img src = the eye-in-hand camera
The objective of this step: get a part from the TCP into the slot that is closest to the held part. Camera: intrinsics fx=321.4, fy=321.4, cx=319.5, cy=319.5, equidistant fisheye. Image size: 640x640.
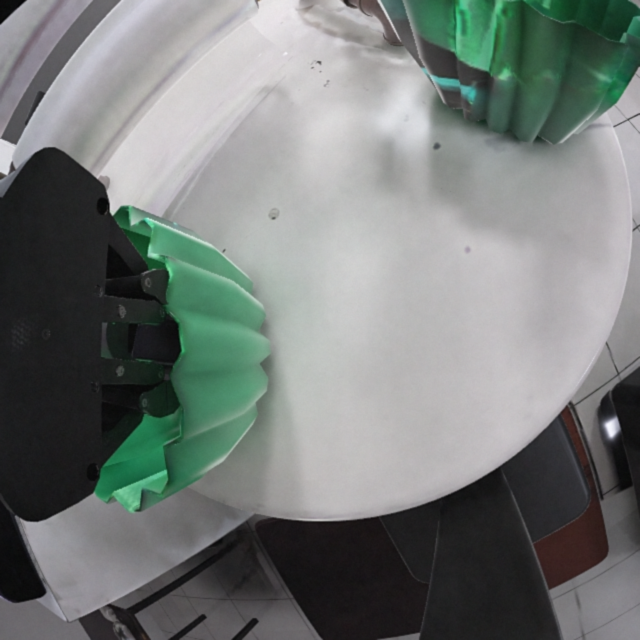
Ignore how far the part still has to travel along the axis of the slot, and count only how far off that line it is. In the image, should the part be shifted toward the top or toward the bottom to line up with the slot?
Toward the top
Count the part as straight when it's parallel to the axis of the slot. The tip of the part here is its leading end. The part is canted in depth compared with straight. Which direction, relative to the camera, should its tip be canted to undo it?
Away from the camera
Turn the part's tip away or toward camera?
away
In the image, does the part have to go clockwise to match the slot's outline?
No.
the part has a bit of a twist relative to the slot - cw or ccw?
cw
